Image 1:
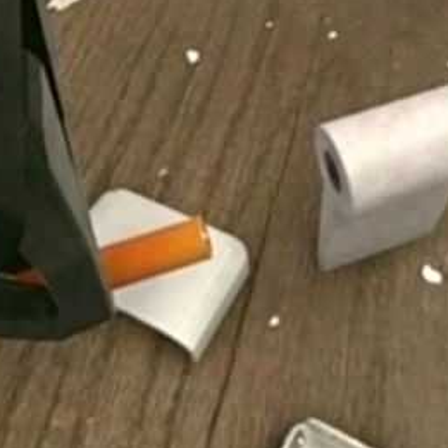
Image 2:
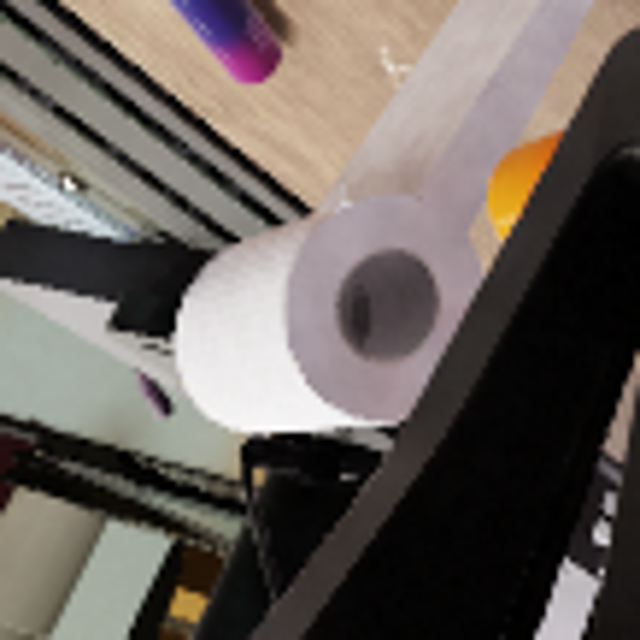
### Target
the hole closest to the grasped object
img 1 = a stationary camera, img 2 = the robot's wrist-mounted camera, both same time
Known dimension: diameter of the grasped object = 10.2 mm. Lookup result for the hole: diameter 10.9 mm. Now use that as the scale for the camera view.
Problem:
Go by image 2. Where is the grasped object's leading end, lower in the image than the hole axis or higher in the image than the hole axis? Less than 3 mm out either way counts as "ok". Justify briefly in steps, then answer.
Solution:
Leading end at (532, 202), hole at (390, 304)
Gap along the axis ≈ 32.4 mm
Pushed straight in, it lands at (390, 244)
Its miss has a component of 58.5 px toward the top of the picture
Scale that way ≈ 9.86 px/mm
Offset = 58.5 / 9.86 = 5.9 mm
=> Higher

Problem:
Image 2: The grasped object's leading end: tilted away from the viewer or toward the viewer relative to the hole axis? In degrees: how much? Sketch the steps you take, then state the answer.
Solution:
If it were straight, the grasped object would be seen about 28° from end-on
It's seen about 35° from end-on
Its tail end leans 35 - 28 = 7° away from the viewer, so its leading end points toward the viewer
=> Toward, 7 degrees
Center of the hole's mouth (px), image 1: (332, 171)
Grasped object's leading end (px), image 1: (208, 236)
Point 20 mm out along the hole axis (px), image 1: (253, 197)
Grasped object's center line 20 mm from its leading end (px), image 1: (124, 263)
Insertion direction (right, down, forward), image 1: [0.94, -0.27, 0.21]
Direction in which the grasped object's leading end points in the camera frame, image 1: [0.95, -0.28, 0.10]
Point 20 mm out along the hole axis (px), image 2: (472, 286)
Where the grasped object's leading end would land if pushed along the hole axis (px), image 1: (336, 193)
